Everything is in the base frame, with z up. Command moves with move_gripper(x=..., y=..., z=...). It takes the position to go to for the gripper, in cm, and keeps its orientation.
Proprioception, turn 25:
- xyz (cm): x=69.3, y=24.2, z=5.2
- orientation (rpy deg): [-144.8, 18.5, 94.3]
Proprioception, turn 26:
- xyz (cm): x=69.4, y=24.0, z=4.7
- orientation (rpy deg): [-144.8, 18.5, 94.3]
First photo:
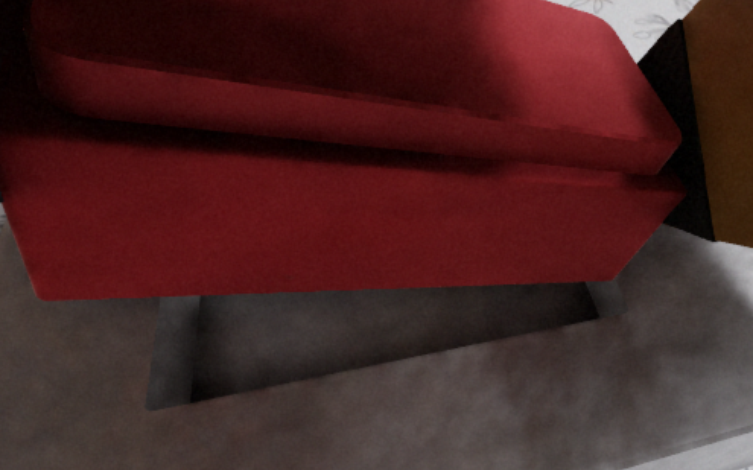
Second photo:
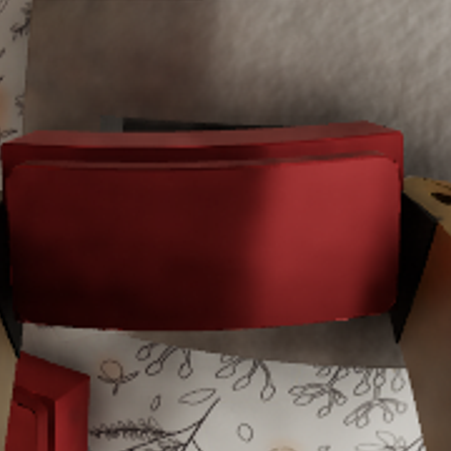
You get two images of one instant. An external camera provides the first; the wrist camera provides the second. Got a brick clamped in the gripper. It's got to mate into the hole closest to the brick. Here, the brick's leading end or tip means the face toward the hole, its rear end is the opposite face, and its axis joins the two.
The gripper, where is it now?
x=69.4, y=24.0, z=4.7
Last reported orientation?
[-144.8, 18.5, 94.3]
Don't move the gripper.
move_gripper(x=69.4, y=24.0, z=4.7)
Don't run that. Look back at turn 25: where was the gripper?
x=69.3, y=24.2, z=5.2
